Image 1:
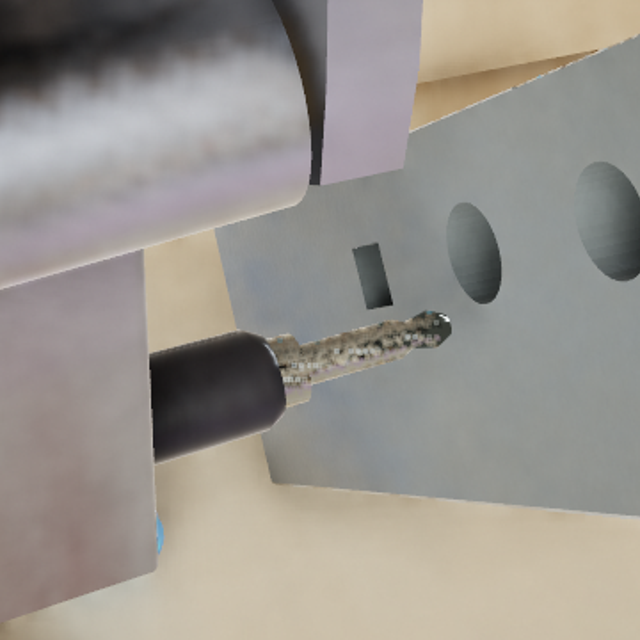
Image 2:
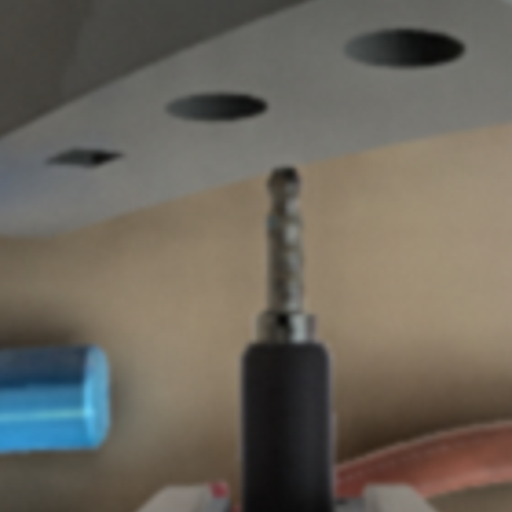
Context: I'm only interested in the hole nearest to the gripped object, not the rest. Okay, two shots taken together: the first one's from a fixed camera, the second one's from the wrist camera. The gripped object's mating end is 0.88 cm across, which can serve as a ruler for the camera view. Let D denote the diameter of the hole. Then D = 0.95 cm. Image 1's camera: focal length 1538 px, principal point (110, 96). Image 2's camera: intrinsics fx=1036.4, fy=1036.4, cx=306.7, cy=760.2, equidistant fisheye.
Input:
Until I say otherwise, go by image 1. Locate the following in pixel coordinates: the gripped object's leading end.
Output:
(448, 324)

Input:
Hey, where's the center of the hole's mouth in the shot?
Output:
(473, 253)

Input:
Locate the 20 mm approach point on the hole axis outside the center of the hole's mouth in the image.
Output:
(273, 296)

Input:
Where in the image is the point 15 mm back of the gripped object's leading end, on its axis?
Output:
(291, 368)

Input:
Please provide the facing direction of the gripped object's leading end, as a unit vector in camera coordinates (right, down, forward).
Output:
[0.95, -0.22, 0.23]

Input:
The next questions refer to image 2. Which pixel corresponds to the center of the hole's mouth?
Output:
(216, 107)

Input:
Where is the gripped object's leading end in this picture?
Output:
(284, 166)

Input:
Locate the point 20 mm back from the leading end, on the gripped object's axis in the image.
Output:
(285, 371)

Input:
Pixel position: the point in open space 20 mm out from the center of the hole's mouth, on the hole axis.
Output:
(219, 311)

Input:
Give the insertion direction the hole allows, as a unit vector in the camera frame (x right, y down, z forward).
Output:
[-0.01, -0.94, -0.33]

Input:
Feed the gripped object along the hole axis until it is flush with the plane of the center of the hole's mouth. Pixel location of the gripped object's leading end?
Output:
(283, 110)

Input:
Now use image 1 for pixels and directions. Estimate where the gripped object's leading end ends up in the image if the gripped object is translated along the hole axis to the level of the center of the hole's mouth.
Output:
(505, 310)

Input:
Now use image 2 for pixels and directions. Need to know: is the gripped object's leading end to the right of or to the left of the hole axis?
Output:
Right

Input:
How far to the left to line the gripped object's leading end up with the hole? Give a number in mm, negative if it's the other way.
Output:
6

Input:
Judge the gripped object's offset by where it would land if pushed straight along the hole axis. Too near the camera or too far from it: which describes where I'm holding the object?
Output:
Too far from it.

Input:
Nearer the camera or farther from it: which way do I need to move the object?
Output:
Nearer the camera.

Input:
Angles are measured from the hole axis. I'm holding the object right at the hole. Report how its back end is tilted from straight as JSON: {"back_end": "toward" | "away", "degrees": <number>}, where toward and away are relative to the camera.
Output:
{"back_end": "away", "degrees": 4}

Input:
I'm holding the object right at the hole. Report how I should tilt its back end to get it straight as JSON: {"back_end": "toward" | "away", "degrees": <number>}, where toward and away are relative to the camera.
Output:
{"back_end": "toward", "degrees": 4}

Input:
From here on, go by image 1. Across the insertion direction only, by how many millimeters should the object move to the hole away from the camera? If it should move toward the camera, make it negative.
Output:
+3 mm

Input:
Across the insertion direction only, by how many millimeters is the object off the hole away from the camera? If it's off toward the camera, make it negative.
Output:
-3 mm

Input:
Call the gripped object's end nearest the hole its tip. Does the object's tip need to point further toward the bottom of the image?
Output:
Yes

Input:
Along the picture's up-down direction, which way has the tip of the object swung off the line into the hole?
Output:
Upward
